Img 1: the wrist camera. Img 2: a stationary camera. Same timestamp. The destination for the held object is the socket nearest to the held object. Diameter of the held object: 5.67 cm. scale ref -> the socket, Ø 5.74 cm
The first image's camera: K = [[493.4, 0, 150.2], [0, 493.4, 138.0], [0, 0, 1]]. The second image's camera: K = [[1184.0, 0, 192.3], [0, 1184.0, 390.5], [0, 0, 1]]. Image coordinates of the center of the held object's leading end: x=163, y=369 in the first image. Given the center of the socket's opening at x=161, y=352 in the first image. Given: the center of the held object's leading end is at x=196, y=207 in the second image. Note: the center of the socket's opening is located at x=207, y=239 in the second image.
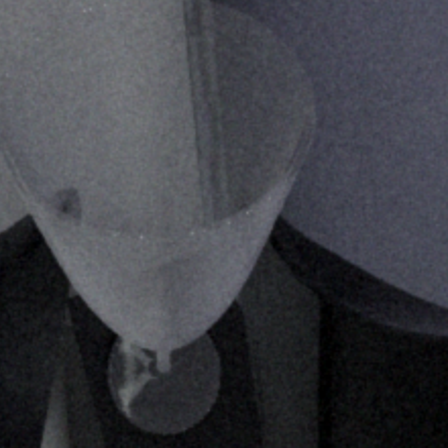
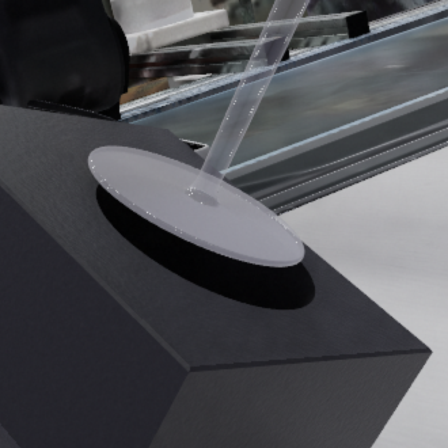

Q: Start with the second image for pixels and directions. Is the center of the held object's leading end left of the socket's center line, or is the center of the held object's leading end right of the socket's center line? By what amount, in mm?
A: 5.8 mm left
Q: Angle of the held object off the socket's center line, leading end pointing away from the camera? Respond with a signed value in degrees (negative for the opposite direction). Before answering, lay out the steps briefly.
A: Leading end at x=196, y=207
50 mm back along its center line: x=288, y=10
If it were straight, that would be at x=293, y=14
The difference has a component of 1.9 px away from the camera
At about 0.73 px/mm, that's 1.9 / 0.73 = 2.6 mm
Its back end leans asin(2.6 / 50) = 3° that way, so its leading end points towards the camera
Answer: -3
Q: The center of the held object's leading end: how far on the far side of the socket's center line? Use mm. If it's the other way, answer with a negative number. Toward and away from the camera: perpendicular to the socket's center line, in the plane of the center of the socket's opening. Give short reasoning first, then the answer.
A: The second image: leading end at x=196, y=207, socket at x=207, y=239
The first image: leading end at x=163, y=369, socket at x=161, y=352
Let g be the gap along the axis, d the offset away from the second image's camera, and s the offset to the right in the second image
s ≈ -5.8 mm
In the second image it looks 5.6 mm out along the axis: 0.94 g + 0.34 d = 5.6
In the first image it looks -7.6 mm out along the axis: 0.29 g - 0.8 d + 0.53 s = -7.6
Solving: g = 3.5 mm, d = 6.9 mm
Answer: +6.9
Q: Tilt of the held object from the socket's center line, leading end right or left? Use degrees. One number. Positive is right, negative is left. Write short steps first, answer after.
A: Leading end at x=196, y=207
50 mm back along its center line: x=288, y=10
If it were straight, that would be at x=293, y=14
The difference has a component of 5.8 px left
At about 4.51 px/mm, that's 5.8 / 4.51 = 1.3 mm
Its back end leans asin(1.3 / 50) = 1° that way, so its leading end points right
Answer: +1
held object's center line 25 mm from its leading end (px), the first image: x=163, y=356
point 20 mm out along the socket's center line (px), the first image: x=160, y=339
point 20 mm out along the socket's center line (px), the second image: x=245, y=165
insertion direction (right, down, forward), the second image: [-0.43, 0.79, 0.45]
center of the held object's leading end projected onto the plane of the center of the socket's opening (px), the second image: x=190, y=219
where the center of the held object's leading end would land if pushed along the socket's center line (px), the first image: x=163, y=371
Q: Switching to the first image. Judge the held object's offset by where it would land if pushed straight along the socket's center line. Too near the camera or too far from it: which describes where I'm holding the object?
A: Too near the camera.
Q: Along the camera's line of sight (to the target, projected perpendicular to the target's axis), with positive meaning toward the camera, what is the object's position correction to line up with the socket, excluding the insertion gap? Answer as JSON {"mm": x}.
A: {"mm": -9.0}
